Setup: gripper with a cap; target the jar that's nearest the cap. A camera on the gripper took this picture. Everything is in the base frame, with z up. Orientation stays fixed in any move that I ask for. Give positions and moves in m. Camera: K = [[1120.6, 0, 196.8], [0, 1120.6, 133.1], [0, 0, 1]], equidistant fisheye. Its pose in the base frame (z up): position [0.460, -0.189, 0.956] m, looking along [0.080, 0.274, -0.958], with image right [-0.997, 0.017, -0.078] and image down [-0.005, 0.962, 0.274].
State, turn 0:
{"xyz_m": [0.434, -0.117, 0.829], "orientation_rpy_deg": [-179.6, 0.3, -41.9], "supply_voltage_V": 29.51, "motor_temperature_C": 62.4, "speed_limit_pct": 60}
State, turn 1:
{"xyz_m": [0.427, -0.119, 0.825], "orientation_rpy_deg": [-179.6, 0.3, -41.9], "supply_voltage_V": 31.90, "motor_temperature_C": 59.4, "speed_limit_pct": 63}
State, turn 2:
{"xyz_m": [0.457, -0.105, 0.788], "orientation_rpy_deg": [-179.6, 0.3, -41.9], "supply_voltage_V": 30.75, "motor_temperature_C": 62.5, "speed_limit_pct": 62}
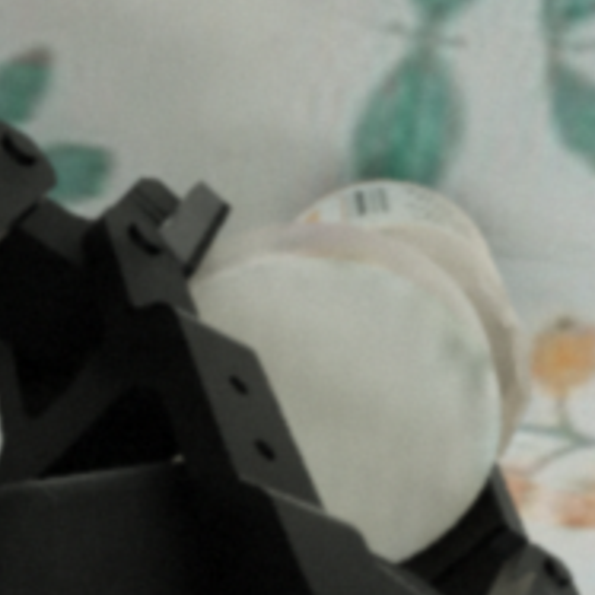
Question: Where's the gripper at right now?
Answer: [0.457, -0.105, 0.788]

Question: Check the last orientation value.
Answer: [-179.6, 0.3, -41.9]

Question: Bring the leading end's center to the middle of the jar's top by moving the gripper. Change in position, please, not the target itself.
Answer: [-0.017, 0.016, -0.027]

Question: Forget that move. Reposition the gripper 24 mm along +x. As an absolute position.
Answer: [0.481, -0.105, 0.788]

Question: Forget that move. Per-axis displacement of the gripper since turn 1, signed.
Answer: [0.030, 0.014, -0.037]
